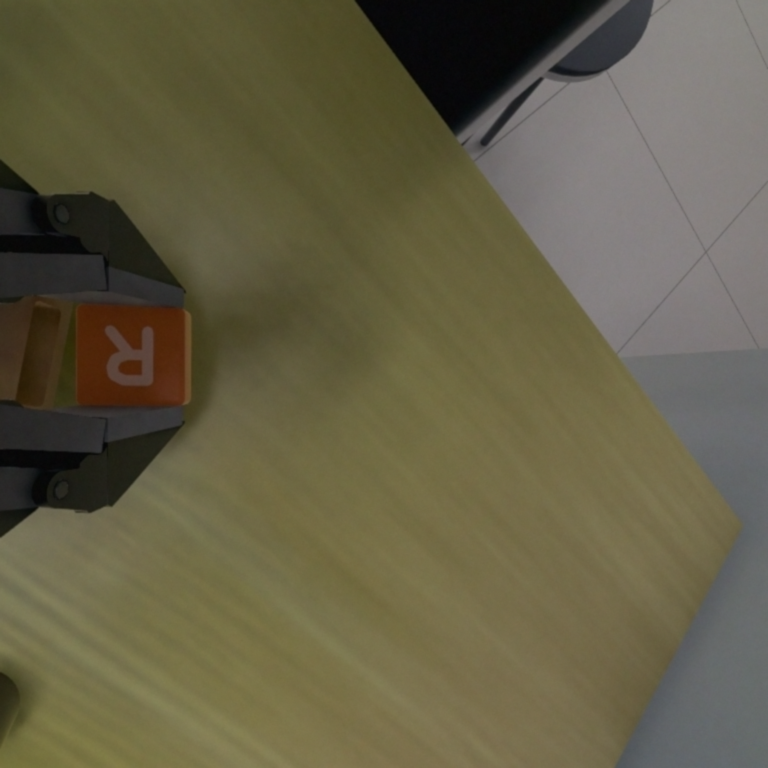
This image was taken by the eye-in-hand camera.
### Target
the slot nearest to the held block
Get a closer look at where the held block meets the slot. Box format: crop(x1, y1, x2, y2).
crop(0, 250, 260, 510)
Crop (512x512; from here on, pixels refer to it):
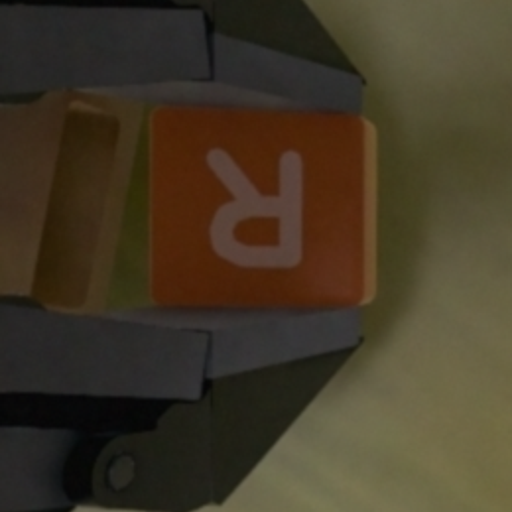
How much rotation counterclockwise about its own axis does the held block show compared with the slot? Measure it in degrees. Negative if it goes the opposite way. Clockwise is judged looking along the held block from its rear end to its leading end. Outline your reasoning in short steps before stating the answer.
Across its leading end, its midline runs from (163, 304) to (163, 110)
Matched to the slot, that would run from (160, 305) to (165, 111)
So it's rolled about 4° counterclockwise
Answer: 4
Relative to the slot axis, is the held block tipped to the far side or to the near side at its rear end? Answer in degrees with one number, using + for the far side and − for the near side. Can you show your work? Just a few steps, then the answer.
If it were straight, the held block would be seen about 66° from end-on
It's seen about 71° from end-on
Its rear end leans 71 - 66 = 5° to the far side, so its leading end points to the near side
Answer: 5
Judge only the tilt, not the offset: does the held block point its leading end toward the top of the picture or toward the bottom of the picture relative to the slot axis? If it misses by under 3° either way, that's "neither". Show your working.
Leading end at (163, 208)
30 mm back along its center line: (363, 211)
If it were straight, that would be at (358, 237)
The difference has a component of 27.1 px toward the top of the picture
At about 6.11 px/mm, that's 27.1 / 6.11 = 4.4 mm
Its rear end leans asin(4.4 / 30) = 8° that way, so its leading end points toward the bottom of the picture
Answer: down
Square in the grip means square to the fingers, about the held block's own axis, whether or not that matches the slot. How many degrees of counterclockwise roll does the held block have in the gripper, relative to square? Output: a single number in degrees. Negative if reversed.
-1
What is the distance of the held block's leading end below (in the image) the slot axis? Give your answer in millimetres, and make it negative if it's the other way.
-2.0
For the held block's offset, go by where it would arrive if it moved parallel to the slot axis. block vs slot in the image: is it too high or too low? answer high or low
high
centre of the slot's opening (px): (77, 208)
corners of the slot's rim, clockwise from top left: (69, 97), (122, 117), (84, 309), (26, 309)
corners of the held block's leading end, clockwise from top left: (145, 104), (179, 116), (179, 302), (145, 307)
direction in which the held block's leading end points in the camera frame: [-0.98, -0.01, -0.21]
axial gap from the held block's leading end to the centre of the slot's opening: 12.8 mm
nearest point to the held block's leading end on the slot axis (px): (162, 220)
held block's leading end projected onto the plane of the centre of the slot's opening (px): (77, 194)
